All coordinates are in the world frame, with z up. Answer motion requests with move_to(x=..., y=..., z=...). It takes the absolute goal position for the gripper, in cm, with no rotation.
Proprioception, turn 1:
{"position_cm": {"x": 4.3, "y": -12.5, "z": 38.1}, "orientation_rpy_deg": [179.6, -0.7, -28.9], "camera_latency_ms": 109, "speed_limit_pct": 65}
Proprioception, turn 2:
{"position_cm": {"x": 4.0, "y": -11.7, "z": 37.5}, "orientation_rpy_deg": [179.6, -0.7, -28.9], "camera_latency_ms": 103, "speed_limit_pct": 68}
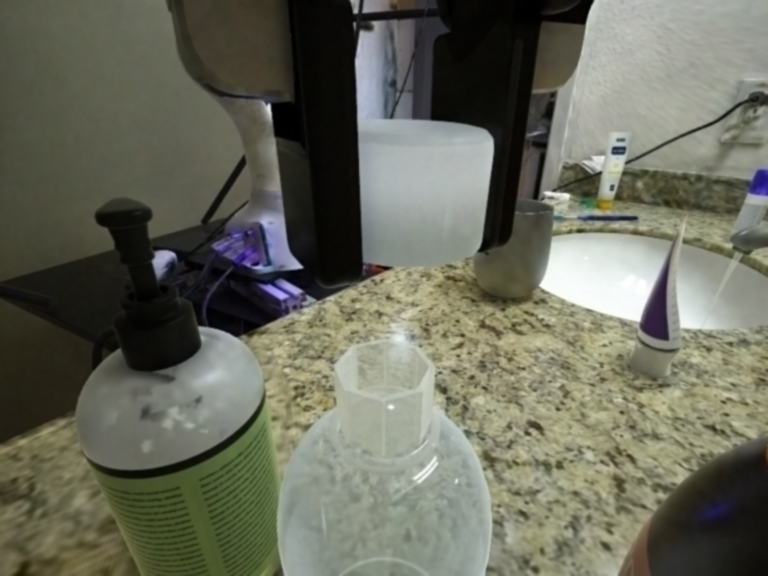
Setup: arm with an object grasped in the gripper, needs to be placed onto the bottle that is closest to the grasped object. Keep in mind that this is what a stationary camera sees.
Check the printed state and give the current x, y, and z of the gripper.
{"x": 4.0, "y": -11.7, "z": 37.5}
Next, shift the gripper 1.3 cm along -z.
move_to(x=4.0, y=-11.7, z=36.2)
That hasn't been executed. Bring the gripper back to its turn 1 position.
move_to(x=4.3, y=-12.5, z=38.1)
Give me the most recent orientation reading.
[179.6, -0.7, -28.9]
